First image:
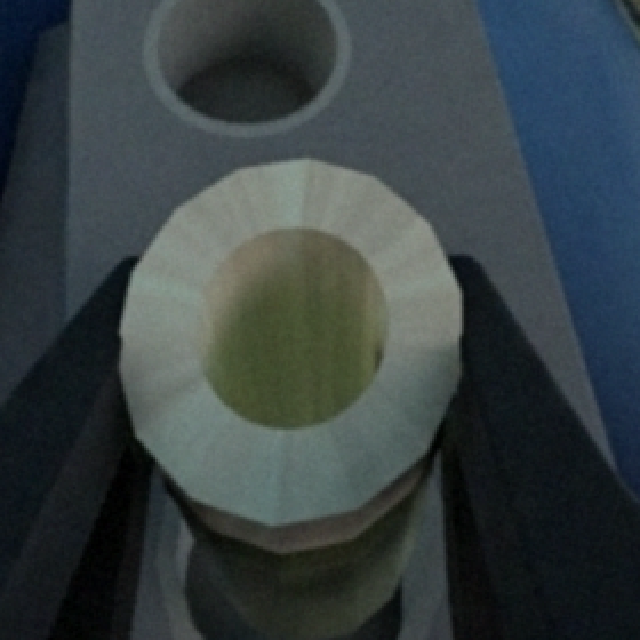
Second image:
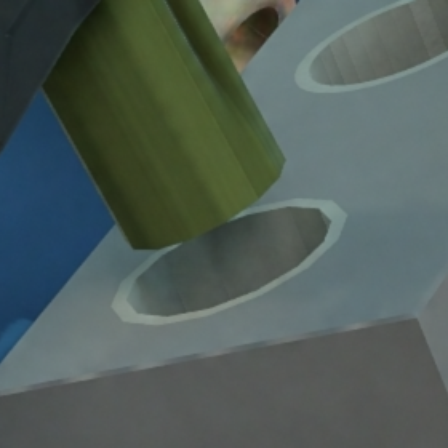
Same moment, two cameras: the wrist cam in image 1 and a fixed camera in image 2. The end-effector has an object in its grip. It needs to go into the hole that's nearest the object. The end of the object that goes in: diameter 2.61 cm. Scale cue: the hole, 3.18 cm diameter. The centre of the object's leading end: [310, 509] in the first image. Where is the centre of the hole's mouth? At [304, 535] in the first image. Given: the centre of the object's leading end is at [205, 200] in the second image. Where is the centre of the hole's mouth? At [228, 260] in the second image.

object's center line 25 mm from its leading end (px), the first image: [304, 454]
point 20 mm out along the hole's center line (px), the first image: [314, 486]
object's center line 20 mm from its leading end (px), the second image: [140, 83]
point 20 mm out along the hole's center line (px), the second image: [177, 139]
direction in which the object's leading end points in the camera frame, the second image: [0.47, 0.81, 0.35]
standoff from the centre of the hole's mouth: 9.8 mm
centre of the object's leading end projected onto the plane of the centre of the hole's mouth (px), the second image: [230, 259]
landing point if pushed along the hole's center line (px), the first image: [305, 532]

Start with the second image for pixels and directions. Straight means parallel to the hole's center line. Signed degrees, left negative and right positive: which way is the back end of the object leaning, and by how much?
-6°
